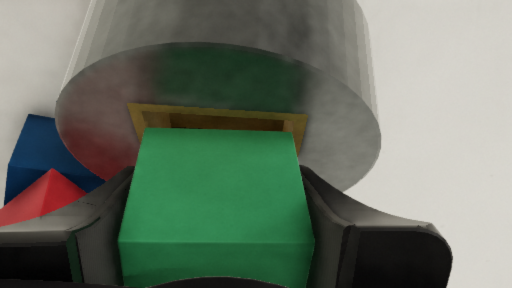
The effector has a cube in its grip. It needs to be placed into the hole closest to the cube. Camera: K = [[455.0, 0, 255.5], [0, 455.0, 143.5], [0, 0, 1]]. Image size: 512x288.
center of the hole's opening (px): [219, 154]
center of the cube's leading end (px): [217, 184]
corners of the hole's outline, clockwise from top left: [140, 110], [294, 120], [280, 187], [161, 180]
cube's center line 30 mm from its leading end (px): [216, 247]
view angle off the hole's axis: 60.5 deg
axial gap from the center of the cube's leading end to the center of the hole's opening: 13.2 mm
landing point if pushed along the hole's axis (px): [220, 153]
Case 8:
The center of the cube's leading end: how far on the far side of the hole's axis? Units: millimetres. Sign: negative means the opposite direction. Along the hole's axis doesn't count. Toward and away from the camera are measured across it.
-0.5
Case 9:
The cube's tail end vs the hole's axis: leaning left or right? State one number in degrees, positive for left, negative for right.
-3.0
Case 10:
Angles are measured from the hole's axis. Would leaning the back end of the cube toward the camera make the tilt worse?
Yes
